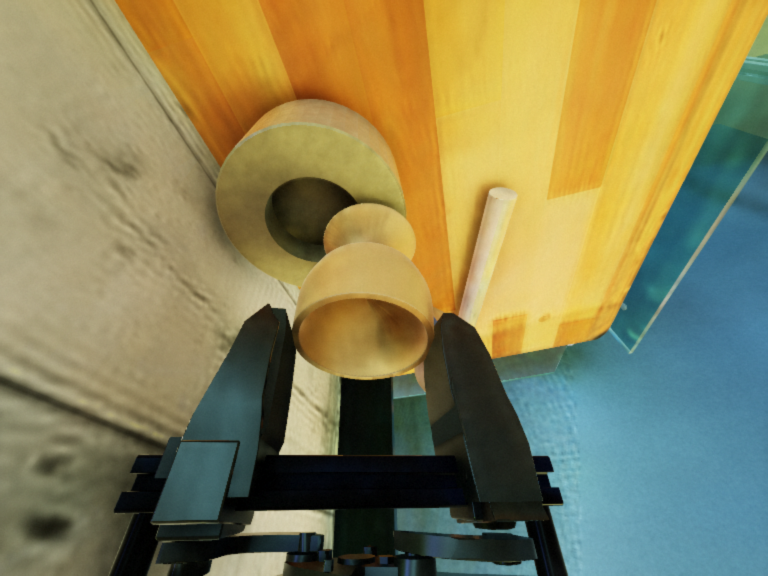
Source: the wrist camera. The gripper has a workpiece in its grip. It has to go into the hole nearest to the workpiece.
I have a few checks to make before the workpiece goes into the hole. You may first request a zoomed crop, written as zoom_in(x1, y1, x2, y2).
zoom_in(190, 60, 560, 430)
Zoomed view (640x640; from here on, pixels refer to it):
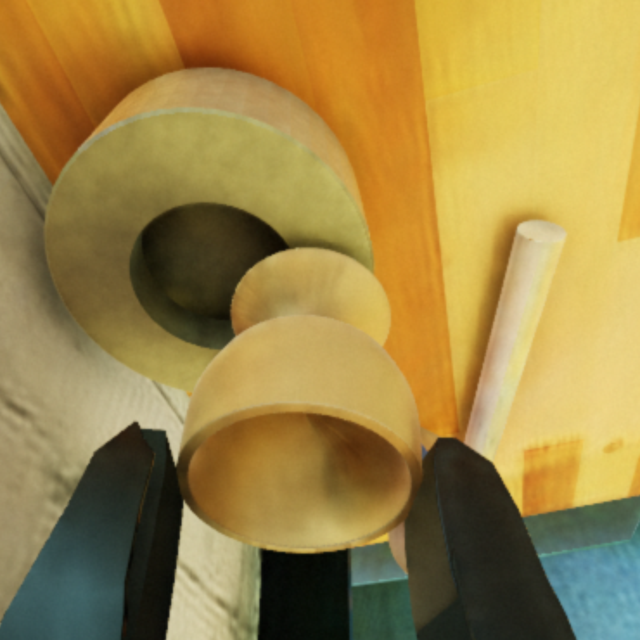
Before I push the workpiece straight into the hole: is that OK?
No. Tilt the workpiece's back end 4° right, pivoting on its leading end. Move the workpiece 25.4 mm left and 5.7 mm toward the camera. Then slide it straight in.
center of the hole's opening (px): (217, 284)
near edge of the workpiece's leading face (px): (321, 245)
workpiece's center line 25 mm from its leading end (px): (307, 377)
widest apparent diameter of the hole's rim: 175 px
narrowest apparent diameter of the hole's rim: 143 px
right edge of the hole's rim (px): (300, 292)
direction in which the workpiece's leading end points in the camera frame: [0.00, -0.68, 0.73]
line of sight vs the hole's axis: 33°
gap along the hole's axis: 2.9 mm
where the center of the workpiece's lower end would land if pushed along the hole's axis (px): (311, 311)
